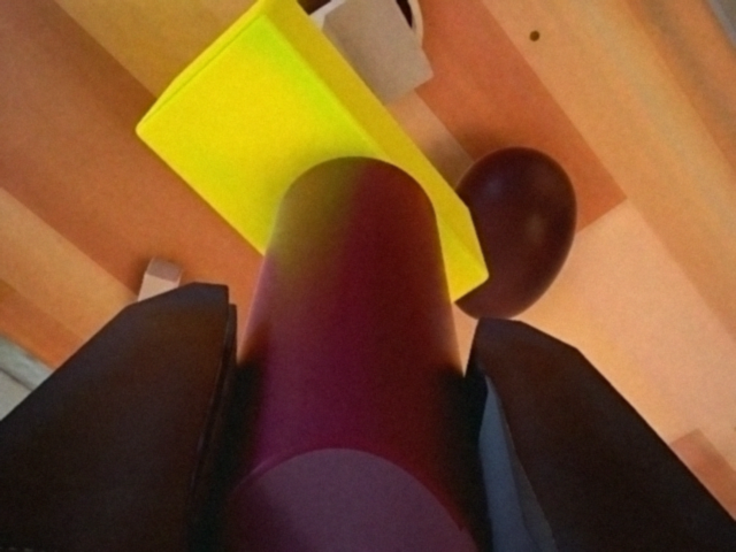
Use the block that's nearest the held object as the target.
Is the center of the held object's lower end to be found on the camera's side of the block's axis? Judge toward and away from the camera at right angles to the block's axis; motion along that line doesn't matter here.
No

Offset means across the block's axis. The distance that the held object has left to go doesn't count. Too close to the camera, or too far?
Too far.

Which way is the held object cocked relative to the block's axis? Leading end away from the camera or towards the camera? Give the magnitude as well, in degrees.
0°

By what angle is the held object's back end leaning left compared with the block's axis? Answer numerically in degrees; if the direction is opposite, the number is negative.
1

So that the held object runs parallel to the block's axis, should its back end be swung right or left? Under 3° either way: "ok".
ok

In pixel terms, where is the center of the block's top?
(323, 210)

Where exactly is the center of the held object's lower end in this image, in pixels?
(355, 230)

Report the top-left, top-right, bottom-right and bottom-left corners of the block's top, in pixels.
(129, 132), (261, 9), (493, 279), (369, 361)

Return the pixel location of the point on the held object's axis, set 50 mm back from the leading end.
(345, 451)

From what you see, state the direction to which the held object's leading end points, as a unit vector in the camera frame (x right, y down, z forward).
[0.01, -0.52, 0.85]

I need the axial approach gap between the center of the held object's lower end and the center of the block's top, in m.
0.0034 m

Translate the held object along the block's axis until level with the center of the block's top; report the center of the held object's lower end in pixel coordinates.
(355, 221)
